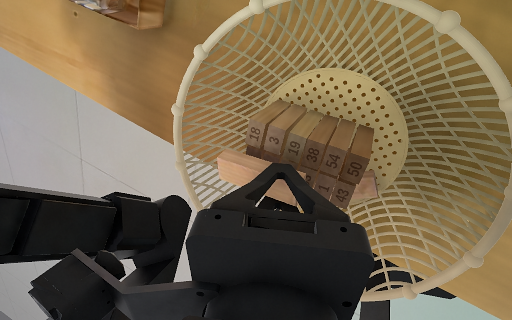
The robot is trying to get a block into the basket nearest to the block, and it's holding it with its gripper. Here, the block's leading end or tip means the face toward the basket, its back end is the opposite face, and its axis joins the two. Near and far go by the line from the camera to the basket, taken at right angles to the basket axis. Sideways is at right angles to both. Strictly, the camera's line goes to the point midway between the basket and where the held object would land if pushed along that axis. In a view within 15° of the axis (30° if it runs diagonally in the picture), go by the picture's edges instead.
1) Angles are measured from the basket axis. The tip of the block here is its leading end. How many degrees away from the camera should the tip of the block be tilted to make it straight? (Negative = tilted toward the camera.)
10°

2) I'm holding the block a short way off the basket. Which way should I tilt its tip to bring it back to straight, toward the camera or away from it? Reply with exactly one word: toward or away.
away

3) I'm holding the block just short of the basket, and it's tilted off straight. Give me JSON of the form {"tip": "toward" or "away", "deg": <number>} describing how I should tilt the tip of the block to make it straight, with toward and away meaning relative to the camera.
{"tip": "away", "deg": 10}

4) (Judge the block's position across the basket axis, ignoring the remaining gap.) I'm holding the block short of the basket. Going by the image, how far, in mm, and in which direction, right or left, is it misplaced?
29.5 mm, left

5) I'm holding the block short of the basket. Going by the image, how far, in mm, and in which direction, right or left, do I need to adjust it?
29.5 mm, right
